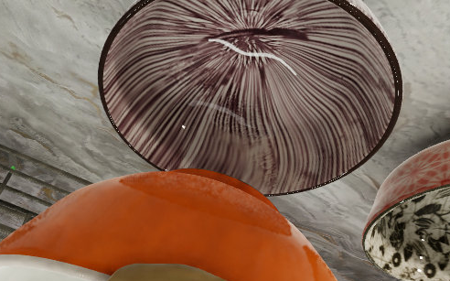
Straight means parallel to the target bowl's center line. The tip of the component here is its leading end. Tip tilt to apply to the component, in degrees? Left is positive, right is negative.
+9°

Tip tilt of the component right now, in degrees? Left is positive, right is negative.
-9°

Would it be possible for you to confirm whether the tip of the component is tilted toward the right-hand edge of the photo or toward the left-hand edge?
It is tilted toward the right-hand edge.

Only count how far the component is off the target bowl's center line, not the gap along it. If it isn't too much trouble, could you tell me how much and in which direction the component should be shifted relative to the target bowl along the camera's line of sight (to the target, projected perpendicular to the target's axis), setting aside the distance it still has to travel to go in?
13.9 mm toward the camera

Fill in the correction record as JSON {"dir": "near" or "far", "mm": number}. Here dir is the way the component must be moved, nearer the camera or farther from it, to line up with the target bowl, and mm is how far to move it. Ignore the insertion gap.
{"dir": "near", "mm": 13.9}

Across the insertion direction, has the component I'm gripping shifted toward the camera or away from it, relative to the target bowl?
It has shifted away from the camera.

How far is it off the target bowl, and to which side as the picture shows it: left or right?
1.0 mm to the left

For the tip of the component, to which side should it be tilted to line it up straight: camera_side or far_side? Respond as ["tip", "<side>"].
["tip", "camera_side"]

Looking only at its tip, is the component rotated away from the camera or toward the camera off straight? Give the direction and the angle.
Away from the camera, 2°

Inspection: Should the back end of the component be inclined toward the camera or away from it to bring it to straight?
The back end should be inclined 2° away from the camera.
